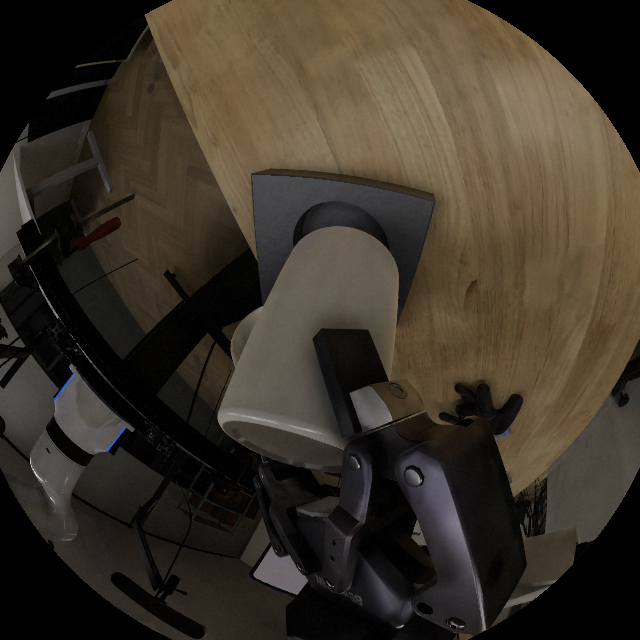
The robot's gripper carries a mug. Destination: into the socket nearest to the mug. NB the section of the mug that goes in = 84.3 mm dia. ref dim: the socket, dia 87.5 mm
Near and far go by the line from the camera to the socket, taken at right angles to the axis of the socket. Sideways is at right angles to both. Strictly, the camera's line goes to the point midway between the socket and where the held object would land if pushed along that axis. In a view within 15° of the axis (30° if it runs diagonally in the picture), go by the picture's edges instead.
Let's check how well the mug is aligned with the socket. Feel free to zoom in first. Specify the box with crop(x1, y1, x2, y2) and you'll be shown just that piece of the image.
crop(180, 180, 540, 540)
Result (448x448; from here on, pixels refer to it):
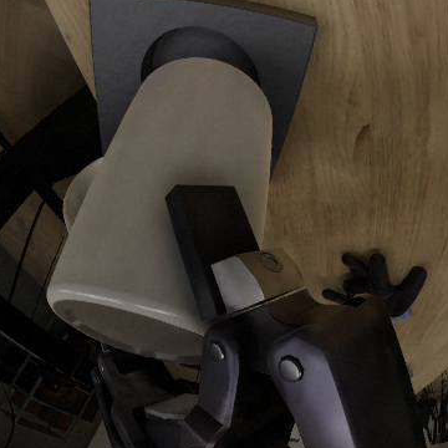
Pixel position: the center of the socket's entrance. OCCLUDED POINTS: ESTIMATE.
(197, 87)
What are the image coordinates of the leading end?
(201, 121)
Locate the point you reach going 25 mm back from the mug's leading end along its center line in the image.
(194, 146)
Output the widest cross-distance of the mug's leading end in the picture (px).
139
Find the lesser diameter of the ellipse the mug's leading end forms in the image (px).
114
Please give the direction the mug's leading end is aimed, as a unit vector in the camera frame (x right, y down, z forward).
[0.22, -0.68, 0.70]
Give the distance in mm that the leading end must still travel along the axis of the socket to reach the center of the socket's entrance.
32.3 mm
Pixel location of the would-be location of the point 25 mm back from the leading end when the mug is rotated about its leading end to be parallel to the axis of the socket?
(188, 144)
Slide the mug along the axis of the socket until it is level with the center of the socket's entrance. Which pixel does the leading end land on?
(215, 98)
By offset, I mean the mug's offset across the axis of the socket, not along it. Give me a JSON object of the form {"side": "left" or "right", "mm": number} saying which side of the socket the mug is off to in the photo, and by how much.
{"side": "right", "mm": 14.7}
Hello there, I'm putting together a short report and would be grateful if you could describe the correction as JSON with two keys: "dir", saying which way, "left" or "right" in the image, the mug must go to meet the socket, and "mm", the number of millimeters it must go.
{"dir": "left", "mm": 14.7}
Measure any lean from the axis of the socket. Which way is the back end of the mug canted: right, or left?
It's canted right.
